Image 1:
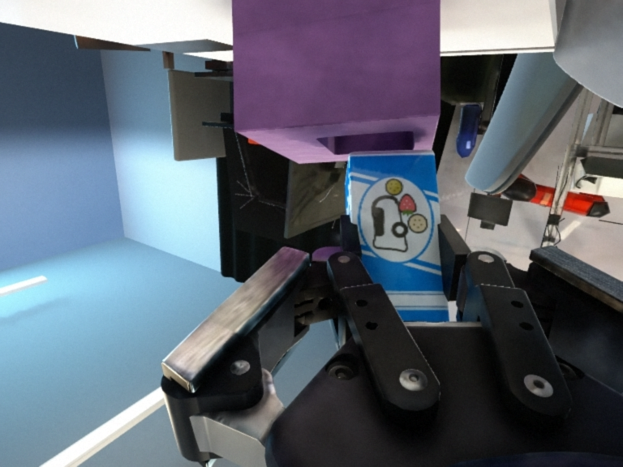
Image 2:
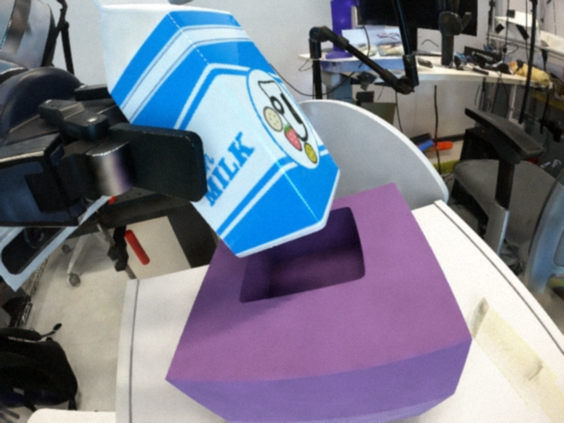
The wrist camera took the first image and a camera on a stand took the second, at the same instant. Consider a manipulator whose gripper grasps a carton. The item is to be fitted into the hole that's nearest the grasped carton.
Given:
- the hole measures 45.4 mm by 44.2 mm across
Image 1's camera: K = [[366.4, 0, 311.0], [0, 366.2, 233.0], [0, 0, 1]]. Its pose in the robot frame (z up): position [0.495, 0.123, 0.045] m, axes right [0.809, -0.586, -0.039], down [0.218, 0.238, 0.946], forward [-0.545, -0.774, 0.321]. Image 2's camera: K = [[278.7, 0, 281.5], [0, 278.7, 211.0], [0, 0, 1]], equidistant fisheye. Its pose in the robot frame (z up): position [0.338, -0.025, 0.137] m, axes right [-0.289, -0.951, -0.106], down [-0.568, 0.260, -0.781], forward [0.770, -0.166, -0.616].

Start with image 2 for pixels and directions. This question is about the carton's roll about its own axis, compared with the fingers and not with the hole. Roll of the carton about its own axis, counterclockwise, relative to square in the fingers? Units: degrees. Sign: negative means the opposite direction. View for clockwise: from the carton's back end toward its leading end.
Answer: 0
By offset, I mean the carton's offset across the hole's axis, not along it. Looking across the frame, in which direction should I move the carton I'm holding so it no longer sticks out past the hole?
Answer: To the left.
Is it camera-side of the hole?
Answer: No.
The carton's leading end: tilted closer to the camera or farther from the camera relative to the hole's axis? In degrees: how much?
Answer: closer, 7°
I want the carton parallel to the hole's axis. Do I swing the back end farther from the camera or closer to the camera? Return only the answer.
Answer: closer
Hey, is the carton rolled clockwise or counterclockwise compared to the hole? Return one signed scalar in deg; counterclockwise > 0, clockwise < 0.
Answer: -13
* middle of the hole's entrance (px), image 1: [369, 144]
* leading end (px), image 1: [385, 165]
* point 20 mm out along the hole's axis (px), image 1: [369, 184]
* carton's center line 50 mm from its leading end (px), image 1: [390, 266]
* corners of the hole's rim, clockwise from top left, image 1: [314, 137], [414, 130], [414, 150], [335, 155]
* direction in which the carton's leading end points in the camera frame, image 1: [-0.01, -0.98, 0.21]
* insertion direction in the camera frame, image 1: [-0.01, -1.00, -0.03]
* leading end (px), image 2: [292, 215]
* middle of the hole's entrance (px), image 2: [300, 249]
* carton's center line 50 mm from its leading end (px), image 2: [212, 105]
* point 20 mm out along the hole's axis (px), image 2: [281, 206]
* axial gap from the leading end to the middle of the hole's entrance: 11.0 mm
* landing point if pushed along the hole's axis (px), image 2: [302, 237]
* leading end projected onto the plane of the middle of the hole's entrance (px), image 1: [385, 143]
